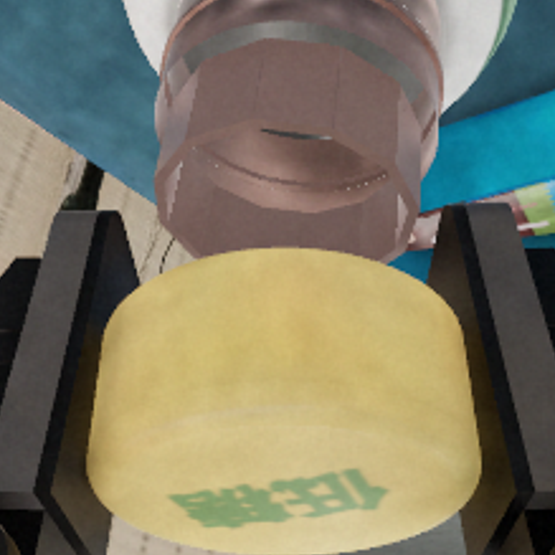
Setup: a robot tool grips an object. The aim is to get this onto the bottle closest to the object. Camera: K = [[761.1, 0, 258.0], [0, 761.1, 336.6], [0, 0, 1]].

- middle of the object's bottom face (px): [281, 360]
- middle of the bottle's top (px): [283, 216]
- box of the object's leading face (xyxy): [103, 246, 461, 437]
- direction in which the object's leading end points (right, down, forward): [0.01, -0.83, 0.55]
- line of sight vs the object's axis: 58 deg
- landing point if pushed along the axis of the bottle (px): [300, 209]
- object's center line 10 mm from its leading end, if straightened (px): [271, 442]

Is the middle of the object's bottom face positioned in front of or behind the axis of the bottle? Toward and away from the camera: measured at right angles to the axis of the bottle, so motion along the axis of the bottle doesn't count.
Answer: in front

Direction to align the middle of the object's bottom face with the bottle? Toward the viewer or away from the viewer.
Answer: away

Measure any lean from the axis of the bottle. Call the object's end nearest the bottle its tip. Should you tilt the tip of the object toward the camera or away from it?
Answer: toward

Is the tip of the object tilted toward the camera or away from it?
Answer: away

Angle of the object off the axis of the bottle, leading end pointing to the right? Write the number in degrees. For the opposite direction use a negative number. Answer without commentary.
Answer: -6

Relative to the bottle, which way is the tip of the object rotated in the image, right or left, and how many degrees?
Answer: Left, 6 degrees
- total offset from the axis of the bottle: 2.9 mm
